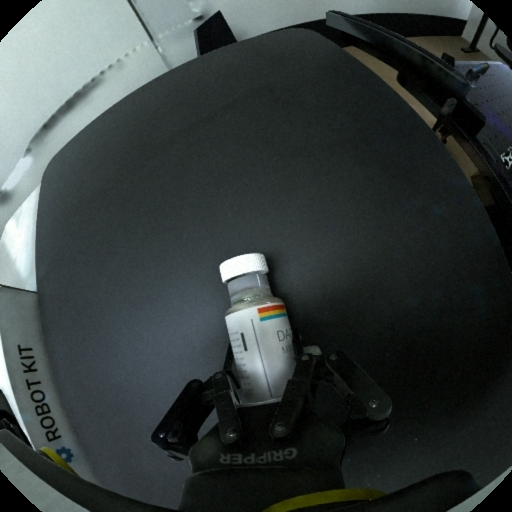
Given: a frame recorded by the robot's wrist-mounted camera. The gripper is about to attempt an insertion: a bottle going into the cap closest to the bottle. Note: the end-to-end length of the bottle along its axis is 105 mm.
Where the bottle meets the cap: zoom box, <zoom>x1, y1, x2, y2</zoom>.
<zoom>180, 240, 360, 420</zoom>
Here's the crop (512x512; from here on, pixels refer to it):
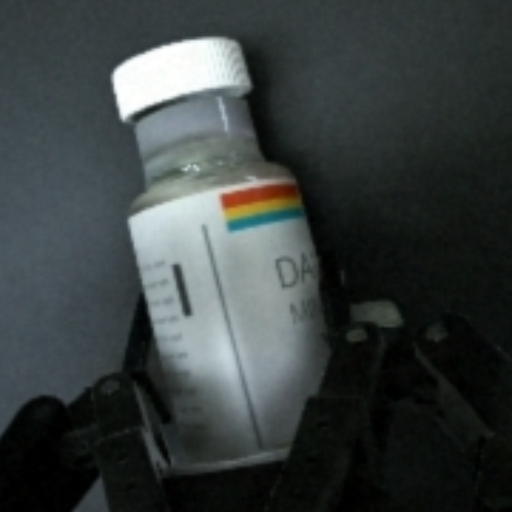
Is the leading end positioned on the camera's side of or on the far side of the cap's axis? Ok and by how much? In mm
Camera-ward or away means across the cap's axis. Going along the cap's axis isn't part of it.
Hard to tell from this view: probably between 11 mm to the camera's side and 10 mm to the far side. A closer look or another angle would help.
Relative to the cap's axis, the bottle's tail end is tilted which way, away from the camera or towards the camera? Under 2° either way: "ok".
Towards
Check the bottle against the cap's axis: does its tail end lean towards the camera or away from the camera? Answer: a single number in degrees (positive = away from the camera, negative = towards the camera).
-6
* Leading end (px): (191, 117)
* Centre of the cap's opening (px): (187, 105)
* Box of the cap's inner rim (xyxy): [130, 87, 243, 122]
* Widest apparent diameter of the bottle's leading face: 115 px
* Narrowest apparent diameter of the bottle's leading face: 30 px
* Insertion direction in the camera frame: [-0.26, -0.93, 0.24]
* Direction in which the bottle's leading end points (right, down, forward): [-0.24, -0.90, 0.35]
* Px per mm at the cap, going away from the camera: 0.6
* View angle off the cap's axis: 80°
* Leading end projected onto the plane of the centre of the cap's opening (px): (188, 107)
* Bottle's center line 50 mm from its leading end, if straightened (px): (234, 277)
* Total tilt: 7°
